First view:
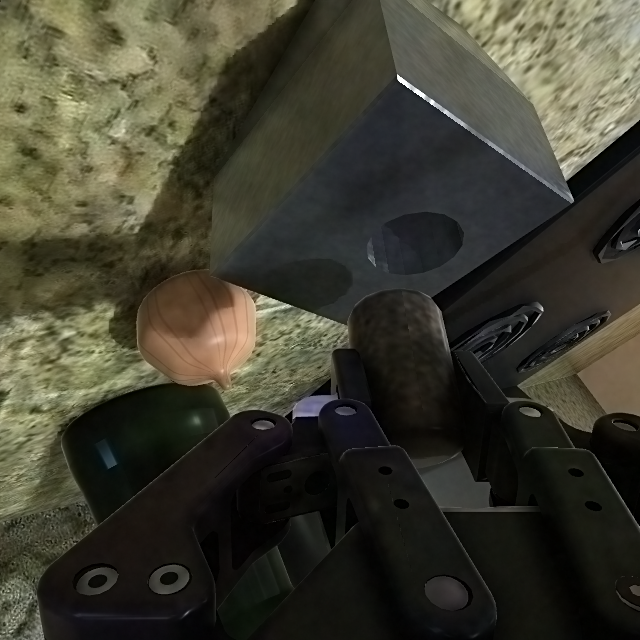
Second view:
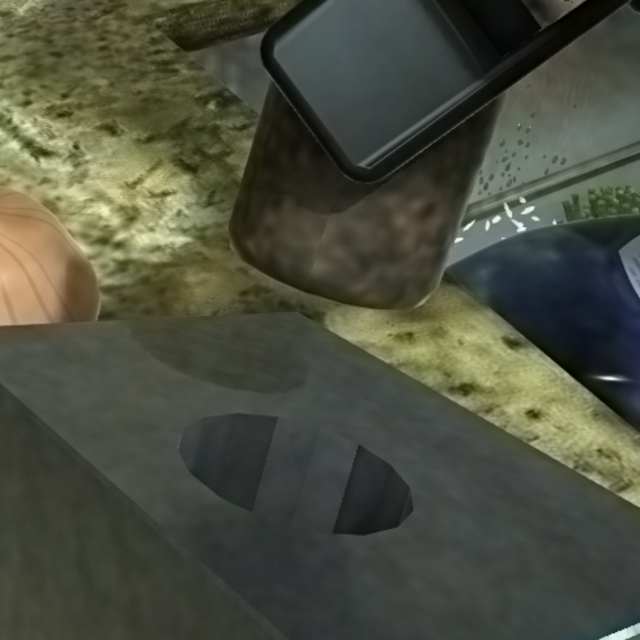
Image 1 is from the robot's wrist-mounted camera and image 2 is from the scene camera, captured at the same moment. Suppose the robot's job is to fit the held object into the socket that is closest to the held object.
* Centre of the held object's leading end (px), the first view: (392, 311)
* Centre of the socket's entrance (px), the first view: (414, 245)
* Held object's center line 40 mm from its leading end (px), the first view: (408, 427)
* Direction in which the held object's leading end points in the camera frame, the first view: [-0.04, -0.82, 0.57]
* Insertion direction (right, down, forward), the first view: [-0.07, -0.84, 0.54]
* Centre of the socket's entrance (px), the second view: (295, 468)
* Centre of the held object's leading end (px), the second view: (324, 279)
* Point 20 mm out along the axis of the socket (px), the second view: (334, 331)
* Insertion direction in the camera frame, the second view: [-0.22, 0.93, 0.29]
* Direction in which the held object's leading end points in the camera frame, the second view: [-0.26, 0.93, 0.27]
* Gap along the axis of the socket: 24 mm
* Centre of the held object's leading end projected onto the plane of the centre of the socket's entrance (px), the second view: (282, 432)
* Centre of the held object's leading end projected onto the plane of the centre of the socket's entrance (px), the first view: (383, 254)
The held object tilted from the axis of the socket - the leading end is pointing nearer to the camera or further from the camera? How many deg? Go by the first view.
Further, 2.5°
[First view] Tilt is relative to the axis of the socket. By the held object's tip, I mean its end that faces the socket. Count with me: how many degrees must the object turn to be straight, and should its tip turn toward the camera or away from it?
2.5 degrees, toward the camera.
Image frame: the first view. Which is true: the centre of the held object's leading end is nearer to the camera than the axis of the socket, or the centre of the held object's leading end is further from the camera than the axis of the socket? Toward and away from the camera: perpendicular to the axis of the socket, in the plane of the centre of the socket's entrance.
Further
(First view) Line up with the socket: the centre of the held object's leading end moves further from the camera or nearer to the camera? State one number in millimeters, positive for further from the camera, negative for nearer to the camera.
-1
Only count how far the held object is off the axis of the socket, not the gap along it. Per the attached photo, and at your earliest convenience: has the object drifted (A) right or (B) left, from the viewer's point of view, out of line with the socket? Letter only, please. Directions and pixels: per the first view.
B
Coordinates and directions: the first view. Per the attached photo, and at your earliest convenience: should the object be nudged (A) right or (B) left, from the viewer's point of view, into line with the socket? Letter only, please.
A
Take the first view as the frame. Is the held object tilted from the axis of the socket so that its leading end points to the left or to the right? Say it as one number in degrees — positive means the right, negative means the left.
1.1
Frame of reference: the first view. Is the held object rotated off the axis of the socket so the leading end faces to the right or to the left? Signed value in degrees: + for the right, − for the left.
1.1
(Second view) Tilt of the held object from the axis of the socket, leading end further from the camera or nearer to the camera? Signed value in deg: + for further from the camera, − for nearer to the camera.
-1.5
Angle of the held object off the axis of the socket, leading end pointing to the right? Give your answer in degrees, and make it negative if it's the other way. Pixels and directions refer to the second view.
-2.3
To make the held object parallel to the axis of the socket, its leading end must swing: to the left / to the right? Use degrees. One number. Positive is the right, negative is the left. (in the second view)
2.3
